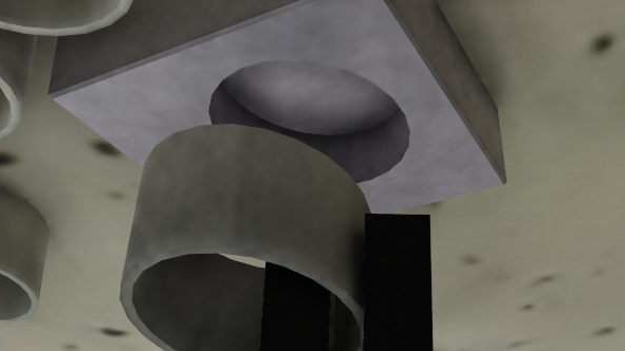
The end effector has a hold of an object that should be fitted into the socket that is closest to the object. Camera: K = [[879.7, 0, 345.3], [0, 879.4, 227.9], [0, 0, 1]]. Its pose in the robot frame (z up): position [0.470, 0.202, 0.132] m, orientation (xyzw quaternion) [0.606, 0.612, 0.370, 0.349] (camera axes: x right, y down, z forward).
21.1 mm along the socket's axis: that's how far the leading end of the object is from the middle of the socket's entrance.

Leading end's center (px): [260, 206]
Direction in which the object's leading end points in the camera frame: [0.01, -0.81, 0.59]
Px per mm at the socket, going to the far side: 3.7
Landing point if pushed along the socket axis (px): [264, 80]
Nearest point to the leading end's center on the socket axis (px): [312, 248]
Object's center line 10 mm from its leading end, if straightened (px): [258, 274]
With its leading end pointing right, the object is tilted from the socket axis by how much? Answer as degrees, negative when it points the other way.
2.4
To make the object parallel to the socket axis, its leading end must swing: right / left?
Left
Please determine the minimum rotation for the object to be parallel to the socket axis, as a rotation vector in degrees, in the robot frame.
[-2, 7, 0]
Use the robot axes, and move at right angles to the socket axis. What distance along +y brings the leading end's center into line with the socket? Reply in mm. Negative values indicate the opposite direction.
6.7
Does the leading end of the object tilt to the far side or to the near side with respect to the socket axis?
Far side
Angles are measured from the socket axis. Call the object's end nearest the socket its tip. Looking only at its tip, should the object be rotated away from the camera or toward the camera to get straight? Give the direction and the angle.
Toward the camera, 7.1°
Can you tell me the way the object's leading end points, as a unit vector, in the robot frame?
[0.13, 0.04, -0.99]
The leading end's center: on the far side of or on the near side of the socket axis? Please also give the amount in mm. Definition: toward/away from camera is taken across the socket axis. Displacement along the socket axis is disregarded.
11.9 mm to the near side
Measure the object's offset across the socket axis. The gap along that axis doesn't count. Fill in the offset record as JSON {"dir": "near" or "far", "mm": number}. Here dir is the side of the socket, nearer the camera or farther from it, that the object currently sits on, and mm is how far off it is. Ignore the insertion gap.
{"dir": "near", "mm": 11.9}
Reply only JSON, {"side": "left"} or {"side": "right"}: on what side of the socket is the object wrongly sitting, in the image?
{"side": "left"}
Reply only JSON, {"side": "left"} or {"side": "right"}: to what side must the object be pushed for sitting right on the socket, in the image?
{"side": "right"}
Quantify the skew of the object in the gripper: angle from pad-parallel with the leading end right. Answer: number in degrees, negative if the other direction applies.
-0.6
